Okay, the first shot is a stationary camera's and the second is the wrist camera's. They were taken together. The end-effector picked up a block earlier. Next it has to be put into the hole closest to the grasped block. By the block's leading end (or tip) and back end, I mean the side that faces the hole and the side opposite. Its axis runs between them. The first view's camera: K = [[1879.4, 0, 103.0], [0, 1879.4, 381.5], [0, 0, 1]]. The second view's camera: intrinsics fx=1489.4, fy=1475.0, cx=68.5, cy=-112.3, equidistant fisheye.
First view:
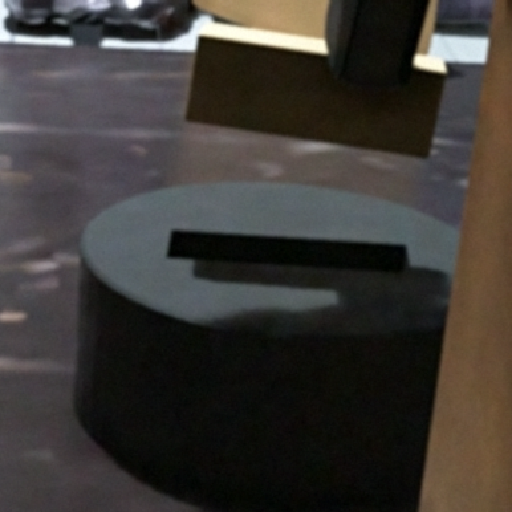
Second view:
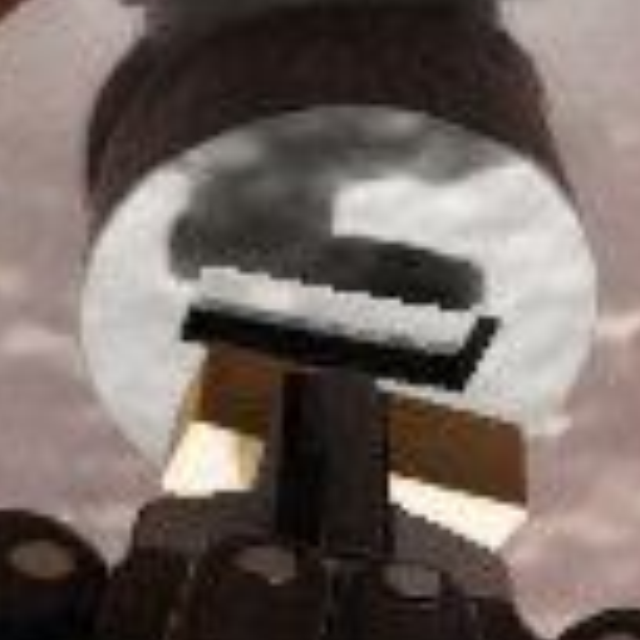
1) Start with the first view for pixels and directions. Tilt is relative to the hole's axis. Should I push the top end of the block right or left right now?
Left
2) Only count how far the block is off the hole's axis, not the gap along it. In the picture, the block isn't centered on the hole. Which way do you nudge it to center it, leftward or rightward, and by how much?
Leftward, 1.1 mm
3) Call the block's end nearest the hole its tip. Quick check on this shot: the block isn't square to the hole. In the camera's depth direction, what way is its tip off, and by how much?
Toward the camera, 6°
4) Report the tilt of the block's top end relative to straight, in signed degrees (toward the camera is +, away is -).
-6°
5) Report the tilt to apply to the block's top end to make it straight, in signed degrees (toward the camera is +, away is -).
+6°
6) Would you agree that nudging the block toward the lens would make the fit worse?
Yes
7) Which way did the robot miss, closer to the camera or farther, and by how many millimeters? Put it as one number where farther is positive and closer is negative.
-3.6 mm
